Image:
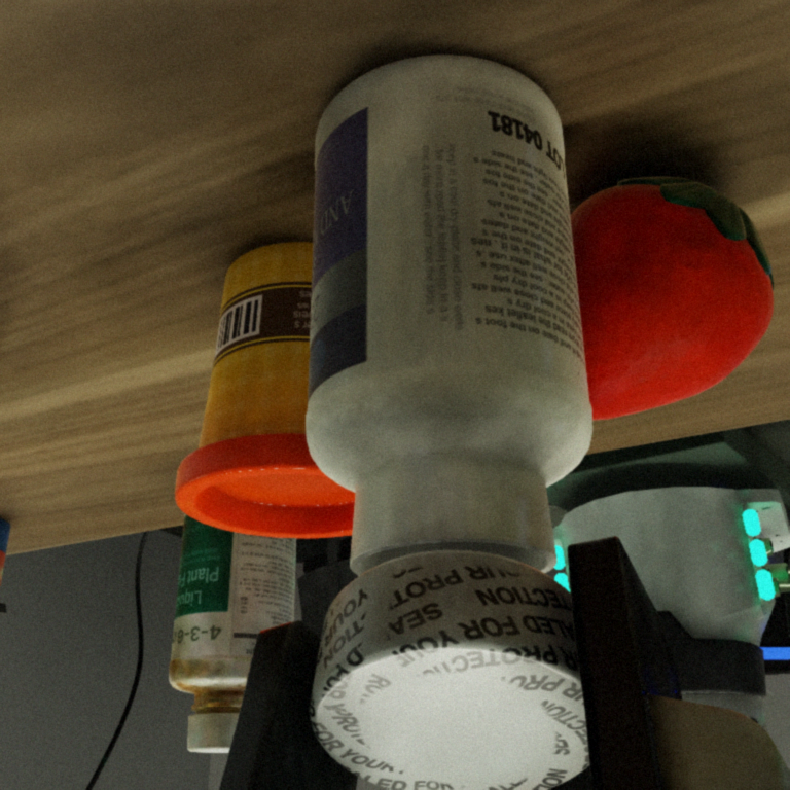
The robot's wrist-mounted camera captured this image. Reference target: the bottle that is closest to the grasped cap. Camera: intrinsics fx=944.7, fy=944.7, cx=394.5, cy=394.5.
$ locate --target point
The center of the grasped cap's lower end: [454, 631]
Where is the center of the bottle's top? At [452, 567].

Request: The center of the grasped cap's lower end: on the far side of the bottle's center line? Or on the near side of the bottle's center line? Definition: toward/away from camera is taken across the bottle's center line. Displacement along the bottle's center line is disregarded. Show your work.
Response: Leading end at [454, 631], bottle at [452, 567]
Gap along the axis ≈ 10.0 mm
Pushed straight on, it lands at [452, 563]
Its miss has a component of 3.1 px to the near side
Scale that way ≈ 1.6 px/mm
Offset = 3.1 / 1.6 = 1.9 mm
Answer: near side

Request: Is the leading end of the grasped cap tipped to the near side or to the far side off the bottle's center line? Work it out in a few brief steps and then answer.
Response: If it were straight, the grasped cap would be seen about 80° from end-on
It's seen about 53° from end-on
Its tail end leans 80 - 53 = 27° to the near side, so its leading end points to the far side
Answer: far side

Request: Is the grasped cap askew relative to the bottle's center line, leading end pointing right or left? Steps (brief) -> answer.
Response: Leading end at [454, 631]
10 mm back along its center line: [454, 690]
If it were straight, that would be at [457, 702]
The difference has a component of 1.9 px left
At about 7.14 px/mm, that's 1.9 / 7.14 = 0.3 mm
Its tail end leans asin(0.3 / 10) = 2° that way, so its leading end points right
Answer: right
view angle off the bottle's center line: 76 degrees
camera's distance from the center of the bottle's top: 14.7 cm
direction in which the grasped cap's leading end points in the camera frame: [0.05, -0.63, 0.77]
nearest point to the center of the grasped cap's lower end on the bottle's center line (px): [455, 633]
